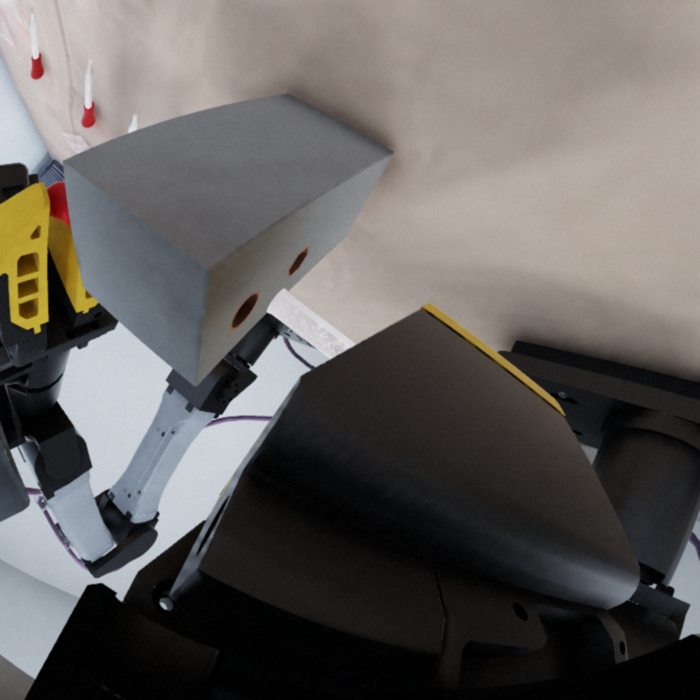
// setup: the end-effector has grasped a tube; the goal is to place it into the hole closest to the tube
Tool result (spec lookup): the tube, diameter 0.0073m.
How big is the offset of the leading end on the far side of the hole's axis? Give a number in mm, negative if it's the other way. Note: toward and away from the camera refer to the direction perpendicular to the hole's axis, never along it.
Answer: -4

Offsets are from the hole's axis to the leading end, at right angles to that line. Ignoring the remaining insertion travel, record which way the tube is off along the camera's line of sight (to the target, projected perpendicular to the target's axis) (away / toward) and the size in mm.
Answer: Toward, 4 mm

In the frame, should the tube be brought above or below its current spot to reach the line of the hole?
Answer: Below

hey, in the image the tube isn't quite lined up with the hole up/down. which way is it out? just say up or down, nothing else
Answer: up

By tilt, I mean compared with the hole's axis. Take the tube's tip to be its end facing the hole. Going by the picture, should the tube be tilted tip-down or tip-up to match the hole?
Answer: tip-down

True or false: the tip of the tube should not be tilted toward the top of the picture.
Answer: True

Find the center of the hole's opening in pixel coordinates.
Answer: (245, 310)

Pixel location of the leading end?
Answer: (275, 300)

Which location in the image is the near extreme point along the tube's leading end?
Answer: (274, 298)

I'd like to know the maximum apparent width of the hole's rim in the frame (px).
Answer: 42

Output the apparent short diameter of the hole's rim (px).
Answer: 11

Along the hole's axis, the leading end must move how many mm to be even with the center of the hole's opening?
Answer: 6 mm

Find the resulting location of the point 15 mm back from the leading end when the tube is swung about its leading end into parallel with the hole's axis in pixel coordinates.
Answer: (324, 335)

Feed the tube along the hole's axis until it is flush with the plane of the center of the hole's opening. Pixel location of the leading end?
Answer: (256, 286)
